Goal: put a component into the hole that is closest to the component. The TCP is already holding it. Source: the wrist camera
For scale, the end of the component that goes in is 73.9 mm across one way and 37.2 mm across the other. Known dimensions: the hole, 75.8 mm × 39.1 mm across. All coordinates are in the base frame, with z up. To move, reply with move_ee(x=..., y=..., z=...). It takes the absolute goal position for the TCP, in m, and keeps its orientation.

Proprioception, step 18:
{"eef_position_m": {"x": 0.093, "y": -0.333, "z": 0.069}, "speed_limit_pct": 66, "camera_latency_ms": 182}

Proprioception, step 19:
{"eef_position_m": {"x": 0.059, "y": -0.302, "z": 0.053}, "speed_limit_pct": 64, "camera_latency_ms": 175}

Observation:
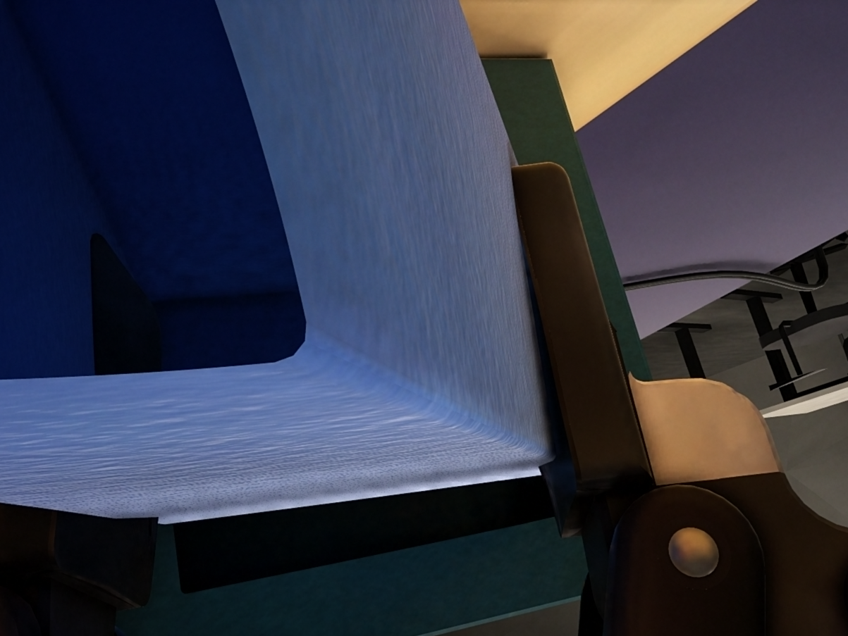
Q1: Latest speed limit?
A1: 64%
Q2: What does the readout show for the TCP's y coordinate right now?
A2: -0.302 m
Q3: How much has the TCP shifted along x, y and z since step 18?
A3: {"x": -0.034, "y": 0.031, "z": -0.016}
